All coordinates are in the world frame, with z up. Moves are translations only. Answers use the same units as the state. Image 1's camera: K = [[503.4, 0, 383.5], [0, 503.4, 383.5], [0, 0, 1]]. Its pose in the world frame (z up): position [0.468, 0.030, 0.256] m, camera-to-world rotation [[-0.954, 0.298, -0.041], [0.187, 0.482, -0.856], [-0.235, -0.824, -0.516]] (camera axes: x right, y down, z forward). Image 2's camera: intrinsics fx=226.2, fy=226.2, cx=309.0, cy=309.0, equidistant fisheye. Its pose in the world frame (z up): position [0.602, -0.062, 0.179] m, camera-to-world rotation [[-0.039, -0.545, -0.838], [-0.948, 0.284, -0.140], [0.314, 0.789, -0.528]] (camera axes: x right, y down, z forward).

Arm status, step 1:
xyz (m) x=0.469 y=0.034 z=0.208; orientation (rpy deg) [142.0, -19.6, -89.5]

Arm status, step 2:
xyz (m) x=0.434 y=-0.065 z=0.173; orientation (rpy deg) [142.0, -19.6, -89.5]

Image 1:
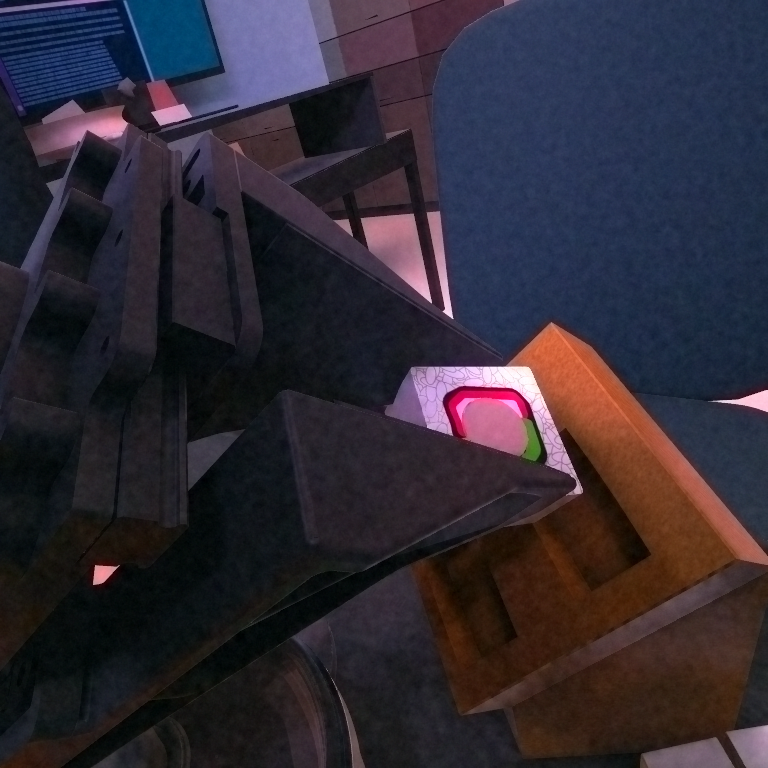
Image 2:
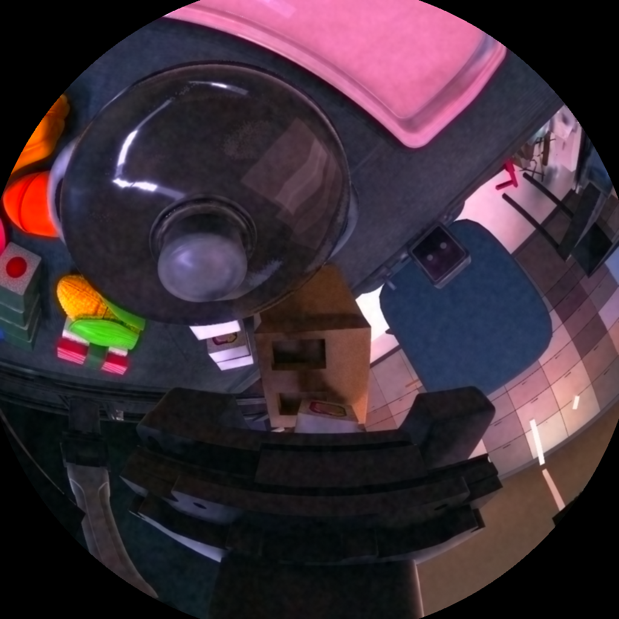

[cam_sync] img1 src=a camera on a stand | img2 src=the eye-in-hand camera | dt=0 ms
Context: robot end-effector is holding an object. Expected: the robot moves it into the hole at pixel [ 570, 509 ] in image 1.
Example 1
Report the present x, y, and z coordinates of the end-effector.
x=0.434 y=-0.065 z=0.173

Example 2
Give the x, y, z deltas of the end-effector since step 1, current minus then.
x=-0.035 y=-0.099 z=-0.035
